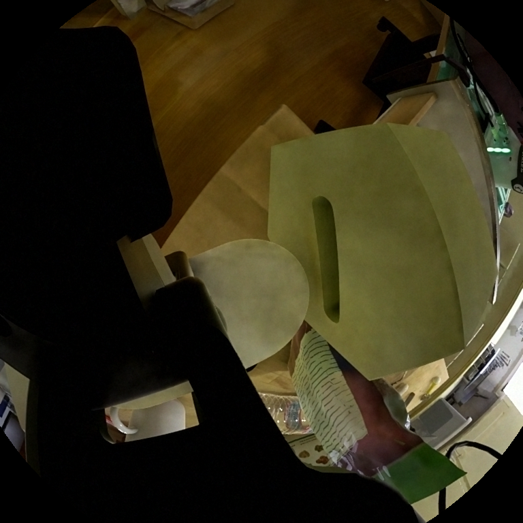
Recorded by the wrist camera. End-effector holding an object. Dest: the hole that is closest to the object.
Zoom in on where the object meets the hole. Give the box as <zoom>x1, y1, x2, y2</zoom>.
<zoom>180, 130, 400, 350</zoom>
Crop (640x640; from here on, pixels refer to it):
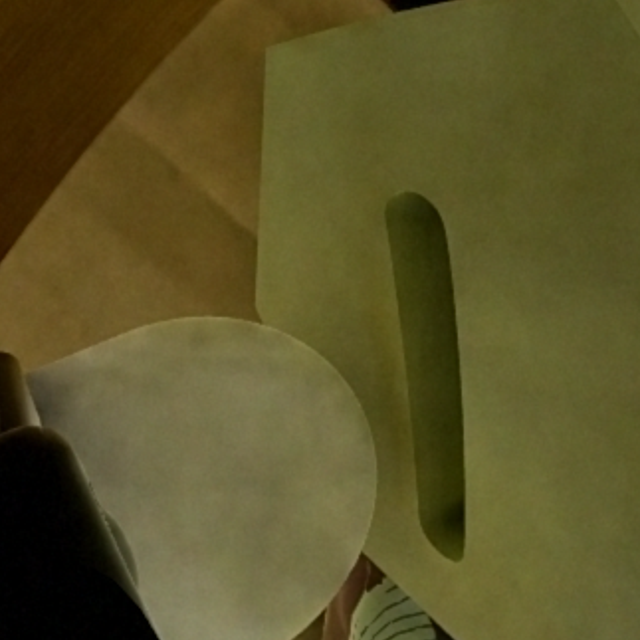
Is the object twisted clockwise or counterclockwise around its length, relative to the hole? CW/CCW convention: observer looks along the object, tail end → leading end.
counterclockwise
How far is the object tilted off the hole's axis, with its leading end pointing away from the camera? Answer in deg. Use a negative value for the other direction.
1
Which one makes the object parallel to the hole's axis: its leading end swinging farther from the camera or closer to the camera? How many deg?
1° closer
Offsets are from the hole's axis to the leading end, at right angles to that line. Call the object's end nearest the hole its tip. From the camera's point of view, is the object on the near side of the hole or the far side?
The far side.
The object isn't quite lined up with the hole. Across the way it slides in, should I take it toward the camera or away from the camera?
toward
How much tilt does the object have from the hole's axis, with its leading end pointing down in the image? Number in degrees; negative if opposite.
-1
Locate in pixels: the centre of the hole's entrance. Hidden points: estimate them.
(434, 403)
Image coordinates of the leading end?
(367, 438)
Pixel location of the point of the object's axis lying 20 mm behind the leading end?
(235, 505)
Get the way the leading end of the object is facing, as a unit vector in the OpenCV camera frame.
[0.88, -0.39, 0.29]
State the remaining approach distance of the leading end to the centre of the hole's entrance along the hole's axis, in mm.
5.2 mm
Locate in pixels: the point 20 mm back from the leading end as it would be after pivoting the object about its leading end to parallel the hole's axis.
(234, 503)
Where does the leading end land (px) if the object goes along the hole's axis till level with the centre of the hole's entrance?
(397, 422)
